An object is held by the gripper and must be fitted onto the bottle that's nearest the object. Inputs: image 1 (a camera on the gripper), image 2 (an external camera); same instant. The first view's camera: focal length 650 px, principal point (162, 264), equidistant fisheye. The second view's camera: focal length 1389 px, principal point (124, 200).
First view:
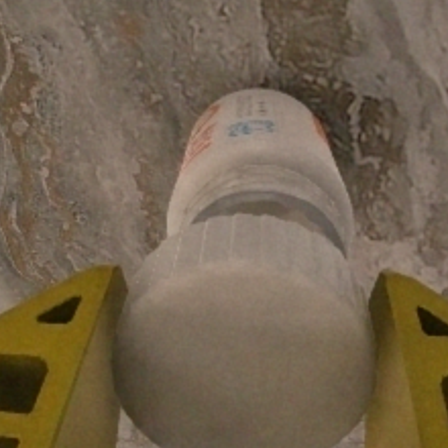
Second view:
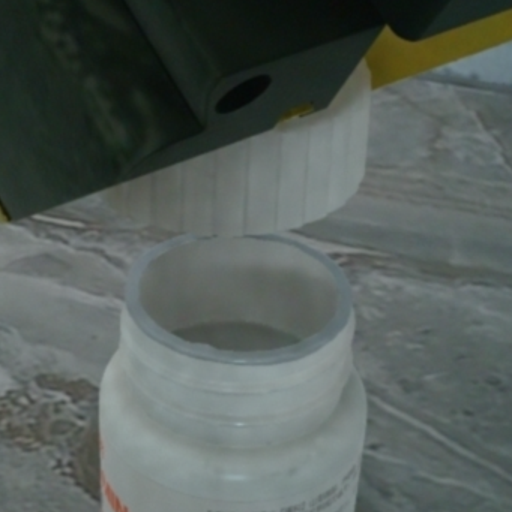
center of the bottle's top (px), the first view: (261, 272)
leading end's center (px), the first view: (246, 326)
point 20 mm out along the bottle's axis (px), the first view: (262, 326)
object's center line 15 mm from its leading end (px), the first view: (243, 380)
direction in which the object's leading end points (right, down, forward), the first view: [0.14, -0.46, 0.88]
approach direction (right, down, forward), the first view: [0.12, -0.46, 0.88]
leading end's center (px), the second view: (221, 158)
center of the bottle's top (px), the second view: (238, 288)
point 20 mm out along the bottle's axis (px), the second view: (244, 178)
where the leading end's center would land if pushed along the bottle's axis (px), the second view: (215, 288)
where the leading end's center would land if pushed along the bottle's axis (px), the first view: (247, 263)
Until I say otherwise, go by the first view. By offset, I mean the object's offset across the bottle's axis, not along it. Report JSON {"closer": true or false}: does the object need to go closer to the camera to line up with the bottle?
{"closer": false}
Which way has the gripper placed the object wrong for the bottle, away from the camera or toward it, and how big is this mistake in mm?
Toward the camera, 2 mm.
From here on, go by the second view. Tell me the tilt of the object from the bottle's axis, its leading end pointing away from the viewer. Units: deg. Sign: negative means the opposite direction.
1
